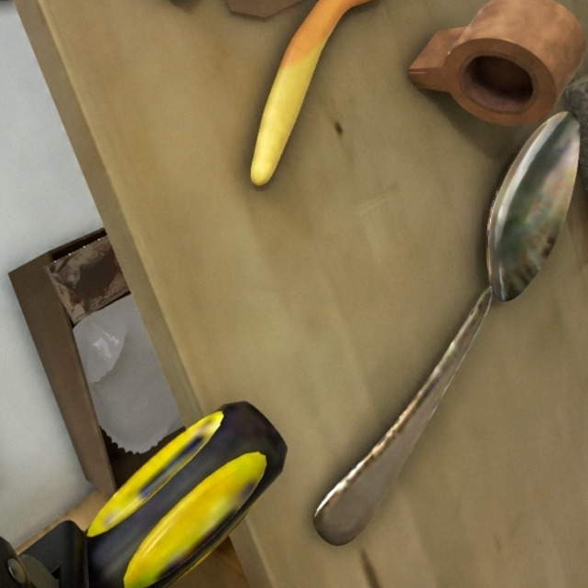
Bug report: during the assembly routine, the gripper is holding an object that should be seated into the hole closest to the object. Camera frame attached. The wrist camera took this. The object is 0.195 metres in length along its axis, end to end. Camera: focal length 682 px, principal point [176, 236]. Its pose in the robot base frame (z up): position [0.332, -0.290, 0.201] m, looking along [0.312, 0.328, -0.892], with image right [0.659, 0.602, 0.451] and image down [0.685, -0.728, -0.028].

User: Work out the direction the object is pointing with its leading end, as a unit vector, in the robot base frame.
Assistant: [0.18, 0.98, 0.09]
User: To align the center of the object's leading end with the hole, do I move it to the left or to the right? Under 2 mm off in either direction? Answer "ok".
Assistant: ok
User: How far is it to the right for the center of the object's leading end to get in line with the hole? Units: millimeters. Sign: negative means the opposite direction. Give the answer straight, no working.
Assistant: -0.5
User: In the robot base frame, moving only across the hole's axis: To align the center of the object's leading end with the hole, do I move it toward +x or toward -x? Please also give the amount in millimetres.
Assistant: 5.2 mm +x
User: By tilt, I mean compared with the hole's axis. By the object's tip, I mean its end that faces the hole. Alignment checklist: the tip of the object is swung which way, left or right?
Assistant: right
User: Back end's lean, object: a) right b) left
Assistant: b
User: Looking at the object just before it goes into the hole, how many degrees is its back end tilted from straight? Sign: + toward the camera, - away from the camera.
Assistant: +2°
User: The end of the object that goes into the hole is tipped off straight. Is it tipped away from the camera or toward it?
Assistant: away
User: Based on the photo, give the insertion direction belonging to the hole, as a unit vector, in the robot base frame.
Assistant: [0.00, 1.00, 0.00]
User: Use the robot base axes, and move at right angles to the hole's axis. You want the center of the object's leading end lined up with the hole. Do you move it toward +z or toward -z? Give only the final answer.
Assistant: -z
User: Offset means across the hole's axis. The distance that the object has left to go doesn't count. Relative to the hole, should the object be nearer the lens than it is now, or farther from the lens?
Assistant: Farther
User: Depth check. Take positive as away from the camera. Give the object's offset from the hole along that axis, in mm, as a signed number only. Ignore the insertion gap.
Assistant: -9.8
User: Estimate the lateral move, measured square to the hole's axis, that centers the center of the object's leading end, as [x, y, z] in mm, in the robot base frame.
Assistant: [5.2, 0.0, -8.3]
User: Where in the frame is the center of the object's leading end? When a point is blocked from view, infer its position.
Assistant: [266, 423]
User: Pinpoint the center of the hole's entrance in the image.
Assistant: [496, 83]
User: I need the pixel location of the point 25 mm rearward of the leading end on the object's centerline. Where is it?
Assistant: [200, 486]
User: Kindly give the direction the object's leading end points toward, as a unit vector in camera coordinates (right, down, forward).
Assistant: [0.75, -0.59, 0.29]
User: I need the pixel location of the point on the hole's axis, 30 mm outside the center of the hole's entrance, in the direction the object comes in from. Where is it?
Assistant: [458, 140]
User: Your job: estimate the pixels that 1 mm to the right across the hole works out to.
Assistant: 2.9
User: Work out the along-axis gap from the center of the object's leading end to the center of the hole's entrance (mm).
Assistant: 152.8
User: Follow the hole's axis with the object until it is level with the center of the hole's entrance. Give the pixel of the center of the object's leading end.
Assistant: [509, 67]
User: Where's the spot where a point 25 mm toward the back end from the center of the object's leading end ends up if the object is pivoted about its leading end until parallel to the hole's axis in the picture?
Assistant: [214, 500]
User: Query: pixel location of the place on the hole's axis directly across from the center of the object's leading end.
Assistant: [261, 428]
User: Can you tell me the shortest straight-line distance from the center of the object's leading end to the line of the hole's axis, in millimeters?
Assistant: 9.8
